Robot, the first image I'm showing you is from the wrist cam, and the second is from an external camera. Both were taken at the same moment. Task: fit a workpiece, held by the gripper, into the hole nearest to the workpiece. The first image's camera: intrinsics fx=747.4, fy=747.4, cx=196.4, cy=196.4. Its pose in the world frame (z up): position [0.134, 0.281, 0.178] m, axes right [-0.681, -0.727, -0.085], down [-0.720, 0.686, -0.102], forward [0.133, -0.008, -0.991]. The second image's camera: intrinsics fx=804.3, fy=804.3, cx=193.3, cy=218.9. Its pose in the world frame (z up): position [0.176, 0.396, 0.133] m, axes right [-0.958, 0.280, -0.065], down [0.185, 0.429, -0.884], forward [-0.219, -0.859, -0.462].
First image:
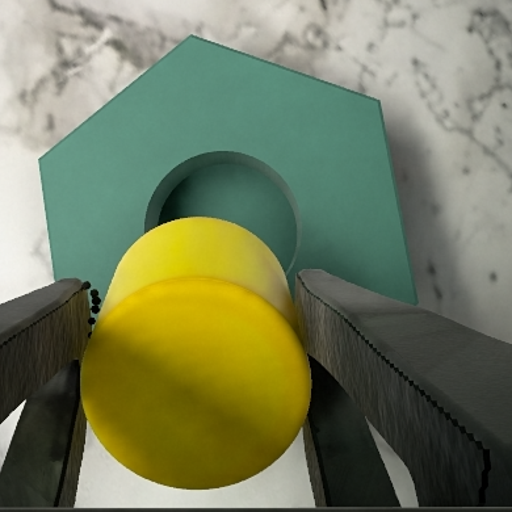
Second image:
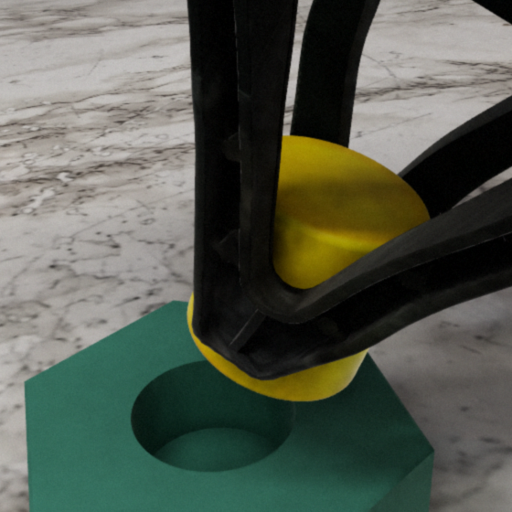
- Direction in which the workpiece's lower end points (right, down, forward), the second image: [-0.26, 0.80, 0.53]
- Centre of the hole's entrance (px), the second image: (212, 410)
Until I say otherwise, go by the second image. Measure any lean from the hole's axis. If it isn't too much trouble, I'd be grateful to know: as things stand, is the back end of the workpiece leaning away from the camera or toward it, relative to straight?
Toward
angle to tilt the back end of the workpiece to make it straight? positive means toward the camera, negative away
-5.6°
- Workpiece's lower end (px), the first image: (199, 301)
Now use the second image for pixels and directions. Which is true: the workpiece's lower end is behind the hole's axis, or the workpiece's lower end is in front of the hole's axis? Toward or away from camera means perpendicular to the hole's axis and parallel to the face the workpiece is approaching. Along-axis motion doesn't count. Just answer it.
In front
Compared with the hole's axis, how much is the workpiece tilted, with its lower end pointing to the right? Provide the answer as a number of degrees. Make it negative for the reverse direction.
-19.1
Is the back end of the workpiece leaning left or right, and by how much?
Right, 19.1°
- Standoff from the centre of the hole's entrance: 22.7 mm
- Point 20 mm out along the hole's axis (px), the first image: (216, 221)
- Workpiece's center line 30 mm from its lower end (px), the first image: (195, 388)
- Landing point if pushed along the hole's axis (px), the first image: (209, 297)
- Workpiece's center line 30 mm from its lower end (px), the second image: (334, 189)
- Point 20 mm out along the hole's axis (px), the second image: (206, 324)
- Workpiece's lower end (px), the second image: (271, 336)
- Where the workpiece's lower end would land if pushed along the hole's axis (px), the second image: (273, 439)
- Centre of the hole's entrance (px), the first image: (222, 228)
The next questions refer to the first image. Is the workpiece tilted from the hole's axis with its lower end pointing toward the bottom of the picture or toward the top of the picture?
Up
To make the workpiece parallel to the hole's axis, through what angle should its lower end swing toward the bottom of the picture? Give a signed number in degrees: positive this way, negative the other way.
19.6
